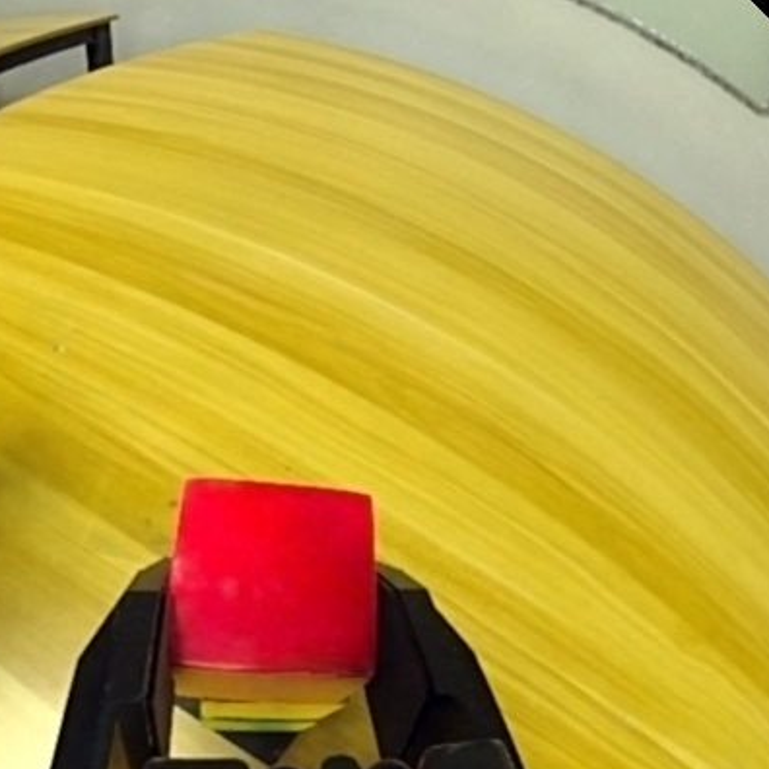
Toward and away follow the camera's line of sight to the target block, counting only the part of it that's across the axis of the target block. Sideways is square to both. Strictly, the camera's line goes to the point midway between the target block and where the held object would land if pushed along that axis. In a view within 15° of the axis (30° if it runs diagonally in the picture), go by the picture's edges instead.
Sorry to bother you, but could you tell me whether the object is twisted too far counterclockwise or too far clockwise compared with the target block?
Clockwise

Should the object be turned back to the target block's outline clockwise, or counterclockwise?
counterclockwise

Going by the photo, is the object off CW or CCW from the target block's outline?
It's off 4° CW.

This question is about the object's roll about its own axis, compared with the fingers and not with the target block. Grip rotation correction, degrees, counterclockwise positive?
+5°

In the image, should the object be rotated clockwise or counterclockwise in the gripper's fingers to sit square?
counterclockwise

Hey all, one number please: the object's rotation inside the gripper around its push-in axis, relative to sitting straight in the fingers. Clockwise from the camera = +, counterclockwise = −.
5°

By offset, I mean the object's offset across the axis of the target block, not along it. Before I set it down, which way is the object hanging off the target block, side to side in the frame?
Left
